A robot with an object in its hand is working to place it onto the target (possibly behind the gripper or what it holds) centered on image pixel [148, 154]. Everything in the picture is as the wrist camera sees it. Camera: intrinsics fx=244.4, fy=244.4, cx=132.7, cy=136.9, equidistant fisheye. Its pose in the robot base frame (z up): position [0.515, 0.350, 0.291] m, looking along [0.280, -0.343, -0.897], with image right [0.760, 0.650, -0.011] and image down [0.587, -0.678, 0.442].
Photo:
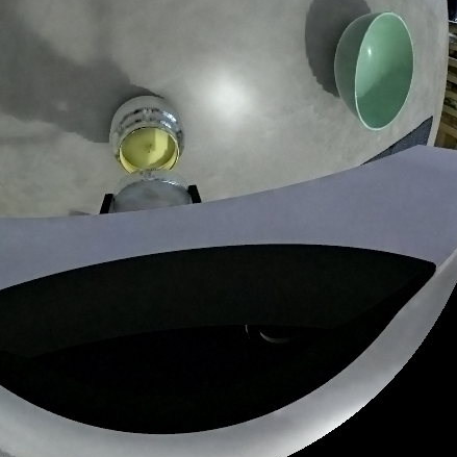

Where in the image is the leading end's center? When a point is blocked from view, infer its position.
[151, 194]

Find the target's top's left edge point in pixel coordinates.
[118, 157]

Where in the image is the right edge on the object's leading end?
[189, 191]

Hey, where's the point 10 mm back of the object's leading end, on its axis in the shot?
[152, 203]

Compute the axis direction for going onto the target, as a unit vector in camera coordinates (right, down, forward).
[0.01, -0.44, 0.90]

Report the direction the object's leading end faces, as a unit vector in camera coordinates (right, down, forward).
[0.01, -0.61, 0.79]

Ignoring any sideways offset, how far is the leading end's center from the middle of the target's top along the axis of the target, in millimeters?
41.9 mm

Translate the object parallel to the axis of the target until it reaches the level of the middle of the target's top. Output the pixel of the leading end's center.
[149, 167]

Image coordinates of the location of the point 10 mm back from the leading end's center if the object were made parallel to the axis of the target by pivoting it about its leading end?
[152, 202]

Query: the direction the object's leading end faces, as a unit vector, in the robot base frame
[-0.13, 0.15, -0.98]

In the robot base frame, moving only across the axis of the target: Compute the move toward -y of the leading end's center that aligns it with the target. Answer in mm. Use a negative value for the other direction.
-10.2

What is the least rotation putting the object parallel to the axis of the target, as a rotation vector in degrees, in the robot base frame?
[-8, -8, 0]

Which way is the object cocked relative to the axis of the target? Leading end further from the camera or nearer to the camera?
Nearer

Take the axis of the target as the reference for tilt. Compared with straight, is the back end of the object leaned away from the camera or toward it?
Away from the camera

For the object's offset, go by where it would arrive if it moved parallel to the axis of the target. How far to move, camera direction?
14.4 mm toward the camera.

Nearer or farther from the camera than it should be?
farther

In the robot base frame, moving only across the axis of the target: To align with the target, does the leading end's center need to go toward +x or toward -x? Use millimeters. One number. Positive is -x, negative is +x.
10.2

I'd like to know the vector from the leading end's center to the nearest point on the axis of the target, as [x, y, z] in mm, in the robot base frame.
[-10.2, 10.2, 0.0]

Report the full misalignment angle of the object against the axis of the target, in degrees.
11
